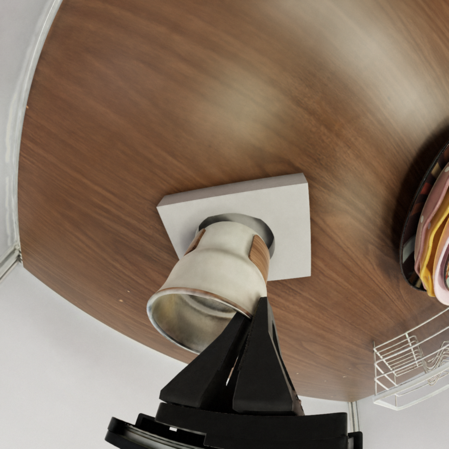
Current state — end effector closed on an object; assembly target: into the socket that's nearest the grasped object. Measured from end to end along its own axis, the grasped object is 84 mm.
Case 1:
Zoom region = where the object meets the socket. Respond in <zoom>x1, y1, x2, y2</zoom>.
<zoom>140, 160, 340, 360</zoom>
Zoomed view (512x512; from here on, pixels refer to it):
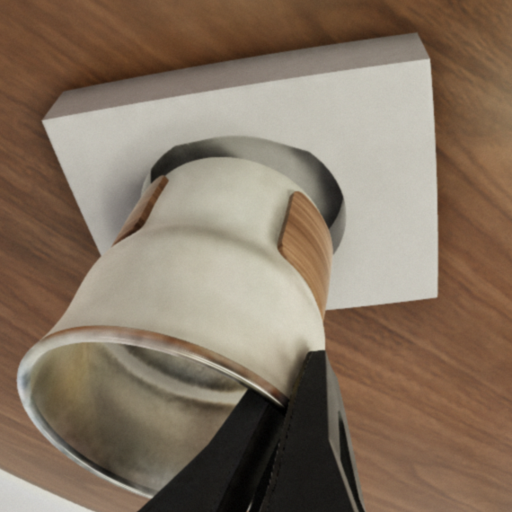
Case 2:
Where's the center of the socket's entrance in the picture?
[241, 219]
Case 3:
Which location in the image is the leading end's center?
[234, 235]
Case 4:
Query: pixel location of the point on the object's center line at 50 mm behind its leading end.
[195, 343]
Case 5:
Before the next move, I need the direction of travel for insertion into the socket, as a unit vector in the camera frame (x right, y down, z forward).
[0.13, -0.55, 0.82]
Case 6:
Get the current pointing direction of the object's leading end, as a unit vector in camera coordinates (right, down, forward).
[0.24, -0.52, 0.82]
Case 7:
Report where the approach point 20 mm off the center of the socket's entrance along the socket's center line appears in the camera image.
[236, 258]
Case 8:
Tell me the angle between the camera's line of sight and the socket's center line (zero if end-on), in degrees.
39 degrees
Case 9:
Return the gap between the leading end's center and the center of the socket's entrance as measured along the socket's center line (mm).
4 mm
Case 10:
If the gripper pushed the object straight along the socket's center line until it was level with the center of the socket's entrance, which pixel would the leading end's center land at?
[235, 228]
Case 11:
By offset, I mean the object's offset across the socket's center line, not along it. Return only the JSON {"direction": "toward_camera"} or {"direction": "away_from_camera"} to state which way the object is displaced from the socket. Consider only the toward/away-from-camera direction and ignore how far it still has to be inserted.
{"direction": "away_from_camera"}
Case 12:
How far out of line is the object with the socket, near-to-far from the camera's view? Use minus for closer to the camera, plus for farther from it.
+5 mm
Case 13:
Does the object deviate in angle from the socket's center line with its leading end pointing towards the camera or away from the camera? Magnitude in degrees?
away, 1 degree
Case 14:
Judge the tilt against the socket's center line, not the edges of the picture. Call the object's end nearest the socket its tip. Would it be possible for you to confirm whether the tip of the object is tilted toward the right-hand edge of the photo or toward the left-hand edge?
It is tilted toward the right-hand edge.
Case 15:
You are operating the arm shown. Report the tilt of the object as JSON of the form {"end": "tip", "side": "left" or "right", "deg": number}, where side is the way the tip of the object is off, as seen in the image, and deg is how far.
{"end": "tip", "side": "right", "deg": 7}
